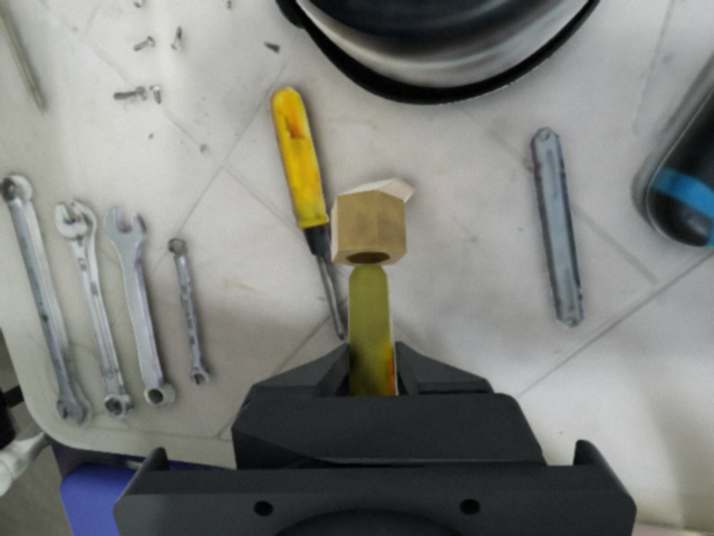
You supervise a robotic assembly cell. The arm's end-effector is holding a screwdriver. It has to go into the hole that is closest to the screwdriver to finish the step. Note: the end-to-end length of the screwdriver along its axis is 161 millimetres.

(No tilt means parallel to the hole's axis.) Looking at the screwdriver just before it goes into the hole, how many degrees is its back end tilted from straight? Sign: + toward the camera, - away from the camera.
+5°
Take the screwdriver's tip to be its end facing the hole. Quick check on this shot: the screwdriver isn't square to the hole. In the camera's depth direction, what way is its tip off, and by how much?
Away from the camera, 5°
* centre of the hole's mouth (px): (368, 258)
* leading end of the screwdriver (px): (368, 266)
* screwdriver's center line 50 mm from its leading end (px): (371, 376)
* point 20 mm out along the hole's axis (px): (369, 299)
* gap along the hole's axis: 5.1 mm
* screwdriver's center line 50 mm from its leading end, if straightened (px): (371, 377)
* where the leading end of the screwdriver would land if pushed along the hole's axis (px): (368, 256)
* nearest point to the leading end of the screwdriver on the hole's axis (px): (368, 268)
